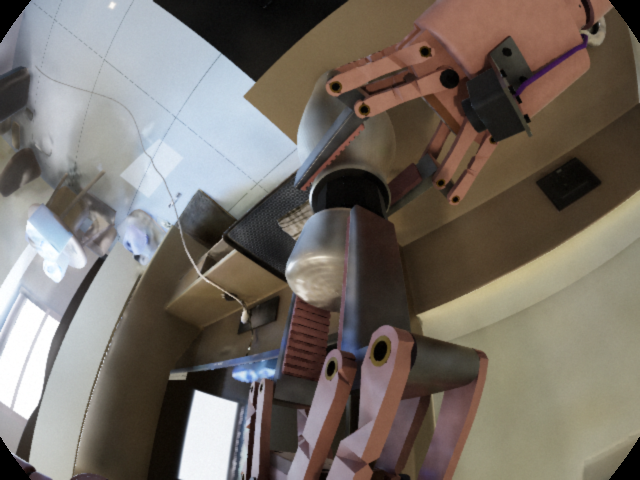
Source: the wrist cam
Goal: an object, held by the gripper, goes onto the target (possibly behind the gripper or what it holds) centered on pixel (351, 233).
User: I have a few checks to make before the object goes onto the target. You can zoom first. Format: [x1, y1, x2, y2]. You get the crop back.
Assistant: [280, 200, 430, 350]
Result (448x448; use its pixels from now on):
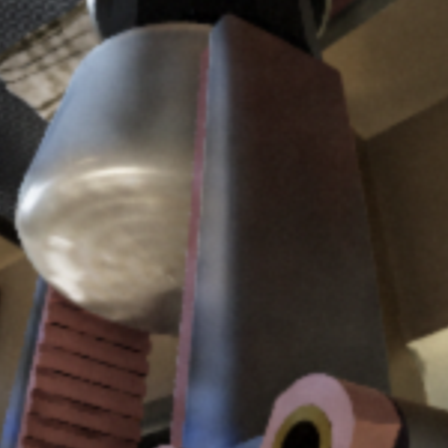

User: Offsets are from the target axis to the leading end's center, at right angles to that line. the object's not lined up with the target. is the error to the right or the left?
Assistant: to the left

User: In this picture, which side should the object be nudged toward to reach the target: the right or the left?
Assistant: It should be nudged toward the right.

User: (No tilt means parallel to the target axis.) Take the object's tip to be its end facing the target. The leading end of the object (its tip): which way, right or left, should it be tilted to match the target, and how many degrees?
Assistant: Left, 8.6°

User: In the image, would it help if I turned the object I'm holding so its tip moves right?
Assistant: No

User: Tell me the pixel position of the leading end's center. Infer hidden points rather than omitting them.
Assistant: [194, 124]

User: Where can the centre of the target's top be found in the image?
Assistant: [214, 101]

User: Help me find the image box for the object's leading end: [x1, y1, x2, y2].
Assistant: [67, 20, 324, 207]

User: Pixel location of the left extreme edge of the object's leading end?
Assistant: [68, 115]

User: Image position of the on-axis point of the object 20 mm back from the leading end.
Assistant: [175, 216]

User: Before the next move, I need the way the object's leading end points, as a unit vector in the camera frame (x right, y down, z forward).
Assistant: [0.20, -0.70, 0.68]

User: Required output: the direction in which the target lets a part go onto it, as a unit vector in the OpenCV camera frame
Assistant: [0.06, -0.71, 0.70]

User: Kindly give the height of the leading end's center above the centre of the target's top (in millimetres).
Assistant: 6 mm

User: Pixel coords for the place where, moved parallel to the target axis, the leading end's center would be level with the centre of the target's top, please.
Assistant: [193, 100]

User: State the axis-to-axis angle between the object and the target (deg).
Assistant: 8.7 degrees
